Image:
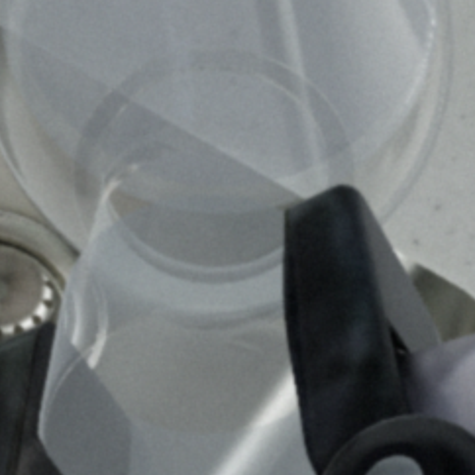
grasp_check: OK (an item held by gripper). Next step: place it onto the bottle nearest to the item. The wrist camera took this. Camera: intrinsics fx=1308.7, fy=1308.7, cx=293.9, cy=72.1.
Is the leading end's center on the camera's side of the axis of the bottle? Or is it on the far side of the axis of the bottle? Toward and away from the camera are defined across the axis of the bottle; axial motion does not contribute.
far side
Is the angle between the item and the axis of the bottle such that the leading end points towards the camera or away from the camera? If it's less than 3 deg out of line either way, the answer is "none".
towards
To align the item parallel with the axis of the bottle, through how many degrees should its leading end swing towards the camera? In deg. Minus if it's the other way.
-6
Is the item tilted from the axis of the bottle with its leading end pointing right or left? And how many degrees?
1 deg left
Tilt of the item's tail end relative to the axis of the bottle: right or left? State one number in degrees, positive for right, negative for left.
1
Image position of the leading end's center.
(208, 320)
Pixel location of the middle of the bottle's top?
(214, 187)
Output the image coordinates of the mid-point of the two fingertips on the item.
(208, 324)
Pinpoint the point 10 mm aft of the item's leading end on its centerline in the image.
(207, 385)
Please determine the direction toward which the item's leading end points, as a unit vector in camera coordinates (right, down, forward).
[-0.04, -0.44, 0.90]
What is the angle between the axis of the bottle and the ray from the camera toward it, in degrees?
25
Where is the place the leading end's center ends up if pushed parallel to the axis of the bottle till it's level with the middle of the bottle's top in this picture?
(213, 216)
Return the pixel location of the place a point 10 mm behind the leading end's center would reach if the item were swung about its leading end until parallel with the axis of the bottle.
(206, 376)
